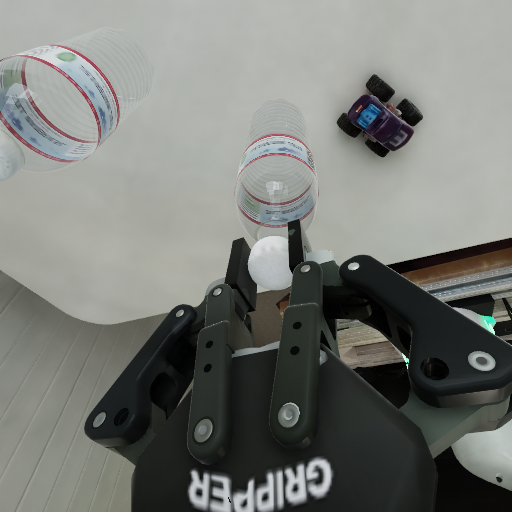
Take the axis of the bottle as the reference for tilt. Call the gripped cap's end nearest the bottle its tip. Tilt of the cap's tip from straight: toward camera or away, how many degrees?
Away, 18°
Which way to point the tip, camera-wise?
Toward the camera.
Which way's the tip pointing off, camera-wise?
Away from the camera.
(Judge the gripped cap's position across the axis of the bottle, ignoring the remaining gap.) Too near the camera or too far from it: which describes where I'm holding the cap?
Too near the camera.
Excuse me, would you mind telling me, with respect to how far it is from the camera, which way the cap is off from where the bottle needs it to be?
Too near the camera
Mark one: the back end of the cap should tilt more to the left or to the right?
right
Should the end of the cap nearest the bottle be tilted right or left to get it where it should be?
left
